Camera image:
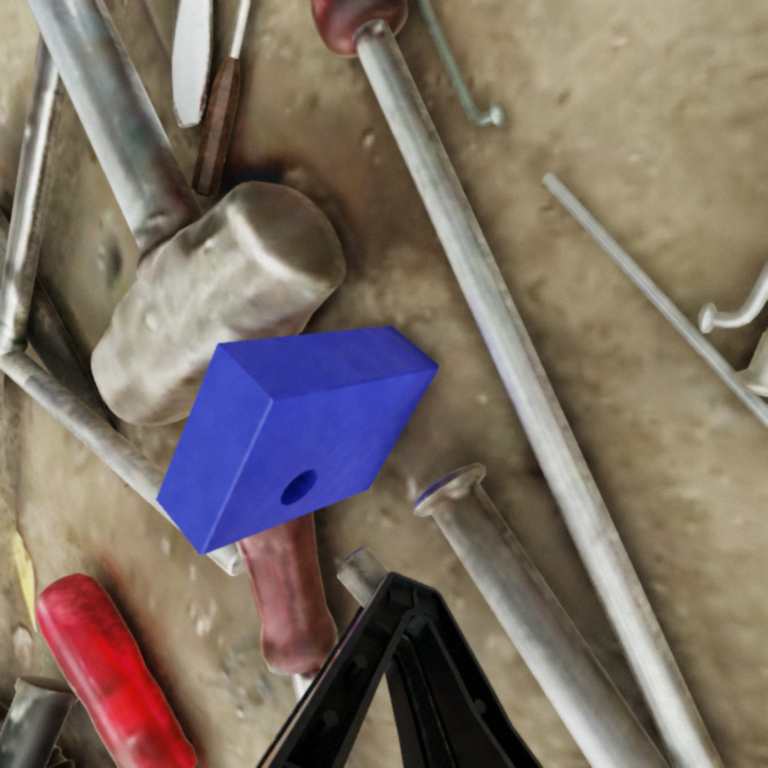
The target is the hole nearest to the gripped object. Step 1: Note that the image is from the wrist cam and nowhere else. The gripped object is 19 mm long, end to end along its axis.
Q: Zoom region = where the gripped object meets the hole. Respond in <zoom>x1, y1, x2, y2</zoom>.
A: <zoom>230, 420, 400, 590</zoom>
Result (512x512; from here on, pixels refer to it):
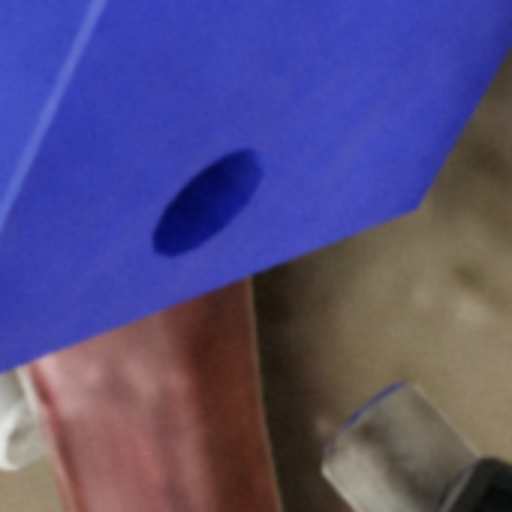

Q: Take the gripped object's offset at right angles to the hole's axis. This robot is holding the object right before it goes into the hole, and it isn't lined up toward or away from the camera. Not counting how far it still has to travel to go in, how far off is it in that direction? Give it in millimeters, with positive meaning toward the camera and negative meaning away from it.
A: -2.5 mm

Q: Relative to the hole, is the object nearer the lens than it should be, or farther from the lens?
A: Farther

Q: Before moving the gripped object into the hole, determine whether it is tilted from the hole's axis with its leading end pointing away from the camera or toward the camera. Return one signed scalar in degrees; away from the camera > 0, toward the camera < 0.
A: -2.4

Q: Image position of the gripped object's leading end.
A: (365, 422)

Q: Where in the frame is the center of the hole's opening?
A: (209, 203)

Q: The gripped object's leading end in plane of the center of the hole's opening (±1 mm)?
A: No

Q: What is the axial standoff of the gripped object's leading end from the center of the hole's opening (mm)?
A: 21.9

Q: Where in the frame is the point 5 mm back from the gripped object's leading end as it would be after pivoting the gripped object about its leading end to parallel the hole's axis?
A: (407, 468)

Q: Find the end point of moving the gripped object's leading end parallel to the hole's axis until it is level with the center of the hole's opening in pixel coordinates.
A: (192, 235)
